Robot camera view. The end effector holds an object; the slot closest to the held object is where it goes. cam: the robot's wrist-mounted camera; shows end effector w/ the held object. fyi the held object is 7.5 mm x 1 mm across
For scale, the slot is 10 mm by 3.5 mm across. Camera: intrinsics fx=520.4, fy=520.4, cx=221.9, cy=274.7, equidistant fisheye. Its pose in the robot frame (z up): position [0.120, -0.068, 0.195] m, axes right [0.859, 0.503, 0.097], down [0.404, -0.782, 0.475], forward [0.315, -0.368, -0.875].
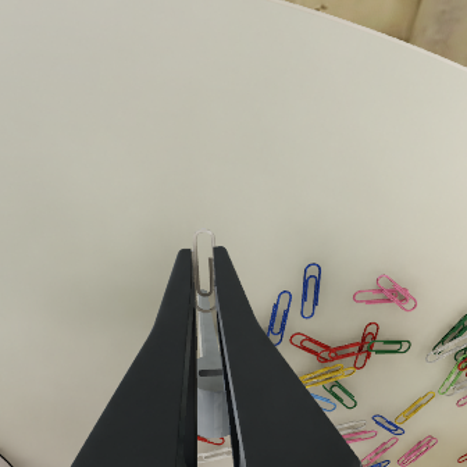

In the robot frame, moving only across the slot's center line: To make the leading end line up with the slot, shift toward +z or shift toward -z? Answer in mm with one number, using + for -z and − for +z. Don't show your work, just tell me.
0.1
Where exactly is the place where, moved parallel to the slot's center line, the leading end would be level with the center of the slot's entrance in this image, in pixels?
(207, 373)
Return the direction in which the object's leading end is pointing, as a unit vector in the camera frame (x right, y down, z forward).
[0.04, 0.88, 0.47]
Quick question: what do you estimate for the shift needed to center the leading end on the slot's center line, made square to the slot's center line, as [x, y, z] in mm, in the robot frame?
[1.8, 1.0, -0.1]
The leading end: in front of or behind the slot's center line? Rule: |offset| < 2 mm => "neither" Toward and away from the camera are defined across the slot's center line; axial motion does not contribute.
neither
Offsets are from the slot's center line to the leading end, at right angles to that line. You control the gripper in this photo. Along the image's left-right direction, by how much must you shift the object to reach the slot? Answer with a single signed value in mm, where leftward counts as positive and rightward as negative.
-2.1 mm
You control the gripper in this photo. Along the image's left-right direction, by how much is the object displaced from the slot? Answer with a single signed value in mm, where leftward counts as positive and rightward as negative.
+2.1 mm
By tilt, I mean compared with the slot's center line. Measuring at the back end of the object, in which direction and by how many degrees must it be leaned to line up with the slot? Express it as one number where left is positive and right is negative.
-3°
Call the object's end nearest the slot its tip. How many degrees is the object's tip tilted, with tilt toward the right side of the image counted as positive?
3°
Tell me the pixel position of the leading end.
(206, 312)
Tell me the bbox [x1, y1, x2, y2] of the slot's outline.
[198, 368, 229, 376]
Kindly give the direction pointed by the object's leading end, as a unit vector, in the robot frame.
[0.54, -0.84, 0.01]
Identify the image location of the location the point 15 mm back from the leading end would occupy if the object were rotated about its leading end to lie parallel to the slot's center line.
(206, 268)
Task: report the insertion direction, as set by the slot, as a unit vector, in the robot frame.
[0.50, -0.87, 0.00]
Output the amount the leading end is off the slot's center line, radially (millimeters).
2.1
